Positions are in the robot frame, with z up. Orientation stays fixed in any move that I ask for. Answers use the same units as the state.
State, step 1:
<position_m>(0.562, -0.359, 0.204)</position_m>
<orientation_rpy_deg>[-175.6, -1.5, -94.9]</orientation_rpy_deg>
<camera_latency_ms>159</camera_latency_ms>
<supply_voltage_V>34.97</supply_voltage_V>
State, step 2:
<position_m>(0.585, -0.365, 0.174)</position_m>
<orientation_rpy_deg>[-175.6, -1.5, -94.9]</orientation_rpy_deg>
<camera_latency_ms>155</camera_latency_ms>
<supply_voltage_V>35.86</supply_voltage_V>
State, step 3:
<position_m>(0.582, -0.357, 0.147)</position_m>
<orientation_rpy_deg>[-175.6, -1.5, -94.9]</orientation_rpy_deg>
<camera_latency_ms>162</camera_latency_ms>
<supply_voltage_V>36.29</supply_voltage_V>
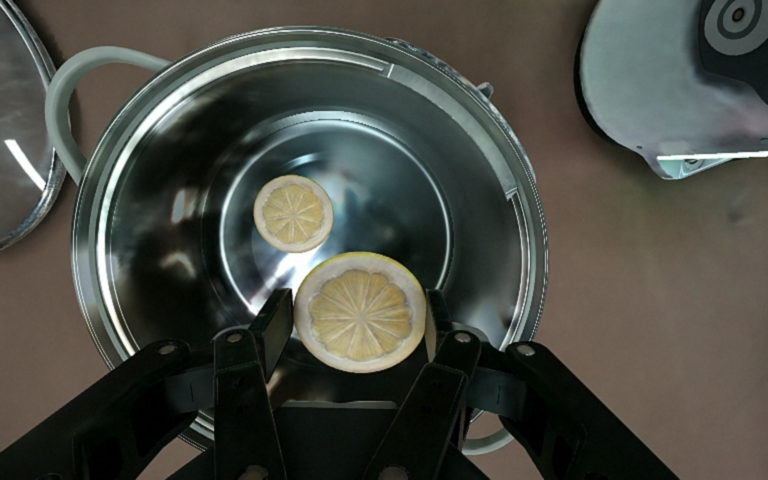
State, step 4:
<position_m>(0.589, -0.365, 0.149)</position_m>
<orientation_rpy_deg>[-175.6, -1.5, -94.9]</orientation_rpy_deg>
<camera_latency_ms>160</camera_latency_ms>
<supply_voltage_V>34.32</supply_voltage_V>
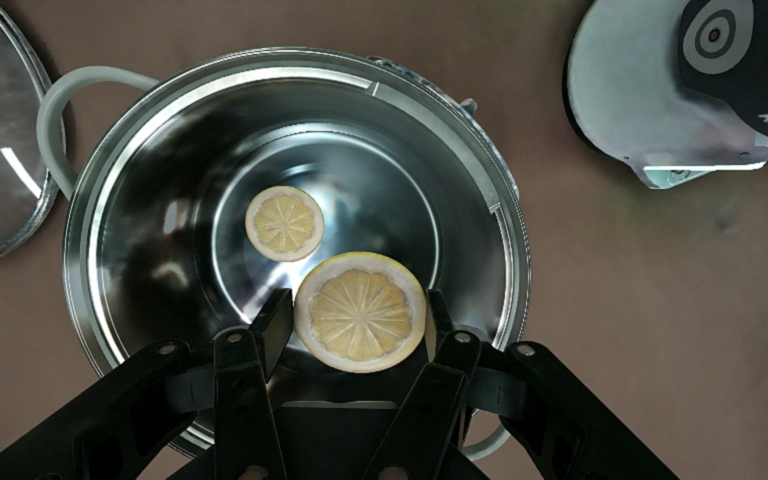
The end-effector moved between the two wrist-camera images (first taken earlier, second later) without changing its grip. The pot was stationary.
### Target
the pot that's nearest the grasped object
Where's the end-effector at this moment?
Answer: (0.589, -0.365, 0.149)
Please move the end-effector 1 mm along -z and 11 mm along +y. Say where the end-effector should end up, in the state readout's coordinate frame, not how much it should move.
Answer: (0.589, -0.354, 0.148)
